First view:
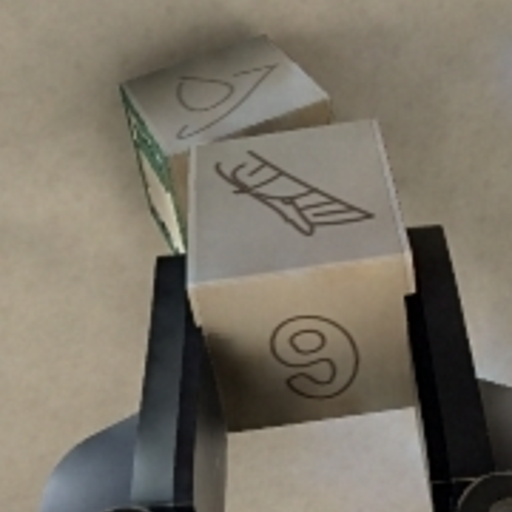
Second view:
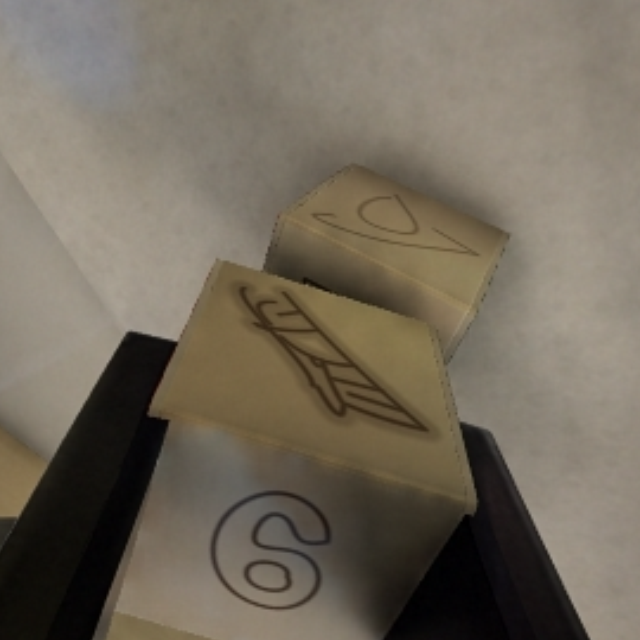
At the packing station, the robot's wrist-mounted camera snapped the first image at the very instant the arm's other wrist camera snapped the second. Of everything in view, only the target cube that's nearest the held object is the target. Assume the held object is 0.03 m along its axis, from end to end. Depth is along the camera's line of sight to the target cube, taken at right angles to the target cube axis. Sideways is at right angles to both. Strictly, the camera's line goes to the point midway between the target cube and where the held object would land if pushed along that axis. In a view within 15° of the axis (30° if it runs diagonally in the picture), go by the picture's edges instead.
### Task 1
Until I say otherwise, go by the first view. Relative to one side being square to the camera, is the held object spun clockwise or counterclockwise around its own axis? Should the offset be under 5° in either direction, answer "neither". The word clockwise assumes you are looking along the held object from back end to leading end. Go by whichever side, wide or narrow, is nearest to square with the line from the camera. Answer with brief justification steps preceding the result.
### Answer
Across its leading end, its midline runs from (205,215) to (385,188)
Square to the camera, that would run from (204,212) to (385,191)
So it's rolled about 2° counterclockwise
=> neither
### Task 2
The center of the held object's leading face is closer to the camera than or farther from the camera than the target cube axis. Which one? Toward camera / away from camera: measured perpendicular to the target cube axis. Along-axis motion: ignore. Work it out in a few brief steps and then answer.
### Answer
The first view: leading end at (295,202), target cube at (264,200)
The second view: leading end at (293,376), target cube at (338,341)
Let g be the gap along the axis, d the offset away from the first view's camera, and s the offset to the right in the first view
s ≈ 3.7 mm
In the first view it looks 3.3 mm out along the axis: 0.62 g + 0.78 d - 0.01 s = 3.3
In the second view it looks 7.8 mm out along the axis: 0.62 g - 0.65 d + 0.43 s = 7.8
Solving: g = 7.9 mm, d = -2.0 mm
=> closer
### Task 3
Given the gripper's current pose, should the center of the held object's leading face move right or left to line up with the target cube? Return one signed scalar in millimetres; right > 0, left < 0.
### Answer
-3.7
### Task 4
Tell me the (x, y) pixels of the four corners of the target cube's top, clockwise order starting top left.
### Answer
(164,156), (330,95), (354,238), (199,303)
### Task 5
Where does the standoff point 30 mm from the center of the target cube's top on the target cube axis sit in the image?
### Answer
(345,306)
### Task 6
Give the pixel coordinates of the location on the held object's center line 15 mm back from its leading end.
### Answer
(303,270)
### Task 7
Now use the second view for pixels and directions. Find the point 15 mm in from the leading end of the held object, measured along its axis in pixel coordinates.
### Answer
(283,453)
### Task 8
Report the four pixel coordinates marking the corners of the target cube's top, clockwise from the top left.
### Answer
(278,212), (478,312), (393,459), (233,363)
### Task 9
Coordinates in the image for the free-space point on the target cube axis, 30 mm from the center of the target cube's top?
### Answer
(232,479)
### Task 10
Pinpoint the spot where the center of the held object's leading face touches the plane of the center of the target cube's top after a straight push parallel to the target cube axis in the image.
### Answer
(316,348)
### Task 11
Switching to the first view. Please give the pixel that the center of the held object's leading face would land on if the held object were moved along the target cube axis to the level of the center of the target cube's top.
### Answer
(276,178)
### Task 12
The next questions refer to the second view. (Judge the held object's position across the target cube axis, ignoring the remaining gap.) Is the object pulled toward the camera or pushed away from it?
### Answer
pushed
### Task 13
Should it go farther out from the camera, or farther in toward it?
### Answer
Farther in toward the camera, 3.7 mm.
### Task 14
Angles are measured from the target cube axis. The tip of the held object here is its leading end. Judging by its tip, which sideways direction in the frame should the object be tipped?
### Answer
Right
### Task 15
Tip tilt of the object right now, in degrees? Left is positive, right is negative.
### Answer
+19°
